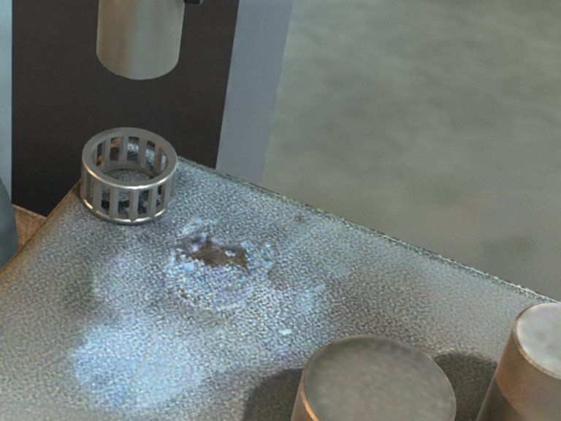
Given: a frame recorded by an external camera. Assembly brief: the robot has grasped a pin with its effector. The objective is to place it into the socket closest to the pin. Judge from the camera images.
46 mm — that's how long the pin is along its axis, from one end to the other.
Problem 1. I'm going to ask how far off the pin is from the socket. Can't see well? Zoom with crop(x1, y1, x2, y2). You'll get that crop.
crop(0, 0, 320, 320)
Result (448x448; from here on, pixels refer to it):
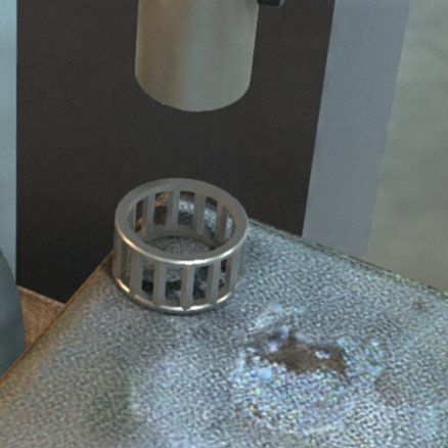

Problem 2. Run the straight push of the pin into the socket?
No. Tilt the pin's back end 4 degrees further from the camera, pivoting on its leading end. Move the pin 2.2 mm further from the camera. Then push it straight in.

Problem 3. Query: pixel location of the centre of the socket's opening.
x=182, y=218

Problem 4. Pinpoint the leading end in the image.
x=192, y=76

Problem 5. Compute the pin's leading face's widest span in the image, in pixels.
115 px

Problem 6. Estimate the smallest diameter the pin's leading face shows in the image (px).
73 px

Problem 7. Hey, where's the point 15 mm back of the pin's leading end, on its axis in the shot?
x=198, y=6

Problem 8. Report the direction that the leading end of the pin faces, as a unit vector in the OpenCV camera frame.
[-0.15, 0.69, 0.71]

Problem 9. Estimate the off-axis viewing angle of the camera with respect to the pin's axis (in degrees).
51 degrees

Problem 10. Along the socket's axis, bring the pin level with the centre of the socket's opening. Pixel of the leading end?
x=180, y=226
